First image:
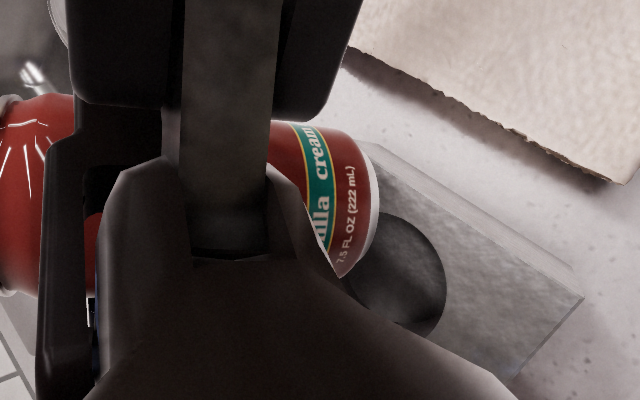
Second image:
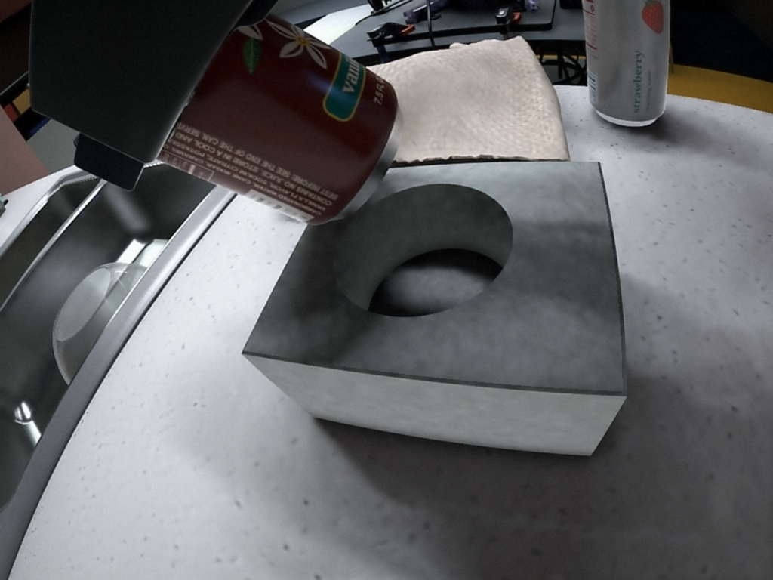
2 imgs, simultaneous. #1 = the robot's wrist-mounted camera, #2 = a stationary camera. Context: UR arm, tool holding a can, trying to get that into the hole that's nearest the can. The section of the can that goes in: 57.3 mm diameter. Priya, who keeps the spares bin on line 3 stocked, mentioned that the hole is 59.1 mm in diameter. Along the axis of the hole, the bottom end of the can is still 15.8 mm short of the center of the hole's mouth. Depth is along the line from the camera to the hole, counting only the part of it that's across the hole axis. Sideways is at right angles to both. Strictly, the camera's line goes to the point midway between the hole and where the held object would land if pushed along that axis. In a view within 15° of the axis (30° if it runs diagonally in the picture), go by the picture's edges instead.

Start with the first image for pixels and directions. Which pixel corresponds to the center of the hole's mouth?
(374, 281)

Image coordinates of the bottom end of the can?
(345, 204)

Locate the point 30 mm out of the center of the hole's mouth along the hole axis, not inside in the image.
(344, 301)

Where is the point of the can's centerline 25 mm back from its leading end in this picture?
(285, 203)

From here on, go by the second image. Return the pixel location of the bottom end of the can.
(362, 161)

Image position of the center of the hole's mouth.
(420, 240)

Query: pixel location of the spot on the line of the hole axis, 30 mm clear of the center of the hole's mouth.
(394, 163)

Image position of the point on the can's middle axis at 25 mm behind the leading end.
(302, 129)

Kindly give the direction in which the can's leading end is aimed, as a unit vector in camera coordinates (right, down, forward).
[0.78, 0.31, 0.54]

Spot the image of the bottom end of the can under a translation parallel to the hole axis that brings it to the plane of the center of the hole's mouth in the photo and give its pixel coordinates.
(376, 194)

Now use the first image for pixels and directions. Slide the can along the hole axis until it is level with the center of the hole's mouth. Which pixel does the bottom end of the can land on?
(361, 202)

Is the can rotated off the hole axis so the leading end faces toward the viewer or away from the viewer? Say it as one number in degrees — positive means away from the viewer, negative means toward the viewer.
-32

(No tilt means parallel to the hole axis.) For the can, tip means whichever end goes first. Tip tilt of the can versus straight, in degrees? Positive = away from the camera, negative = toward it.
-32°

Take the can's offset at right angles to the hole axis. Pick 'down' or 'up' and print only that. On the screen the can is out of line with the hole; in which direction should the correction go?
down

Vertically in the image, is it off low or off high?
High

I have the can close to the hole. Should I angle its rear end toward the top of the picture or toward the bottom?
Bottom

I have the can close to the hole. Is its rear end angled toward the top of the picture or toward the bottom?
Top

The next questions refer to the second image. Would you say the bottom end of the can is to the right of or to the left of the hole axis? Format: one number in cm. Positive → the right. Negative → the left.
-0.88

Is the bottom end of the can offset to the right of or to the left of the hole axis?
left

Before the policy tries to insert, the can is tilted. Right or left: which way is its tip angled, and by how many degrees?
Right, 36 degrees
